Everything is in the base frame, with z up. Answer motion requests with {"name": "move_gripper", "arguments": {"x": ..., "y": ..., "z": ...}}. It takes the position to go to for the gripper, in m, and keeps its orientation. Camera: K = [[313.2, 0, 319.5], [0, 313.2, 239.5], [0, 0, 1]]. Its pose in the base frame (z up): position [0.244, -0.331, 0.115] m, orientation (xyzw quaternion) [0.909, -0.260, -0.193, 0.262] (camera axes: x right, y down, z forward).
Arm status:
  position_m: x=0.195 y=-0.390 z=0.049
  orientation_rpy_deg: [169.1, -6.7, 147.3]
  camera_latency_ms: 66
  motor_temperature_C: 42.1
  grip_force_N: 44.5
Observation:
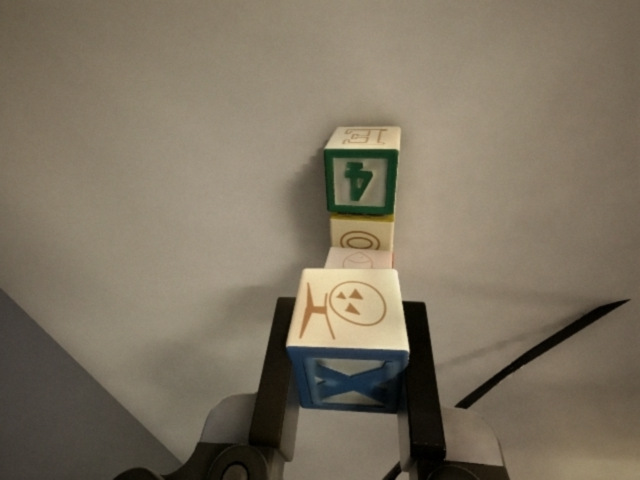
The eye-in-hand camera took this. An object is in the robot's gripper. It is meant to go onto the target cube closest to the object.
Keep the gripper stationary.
{"name": "move_gripper", "arguments": {"x": 0.195, "y": -0.390, "z": 0.049}}
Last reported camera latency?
66 ms
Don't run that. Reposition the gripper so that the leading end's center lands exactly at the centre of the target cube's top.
{"name": "move_gripper", "arguments": {"x": 0.191, "y": -0.393, "z": 0.002}}
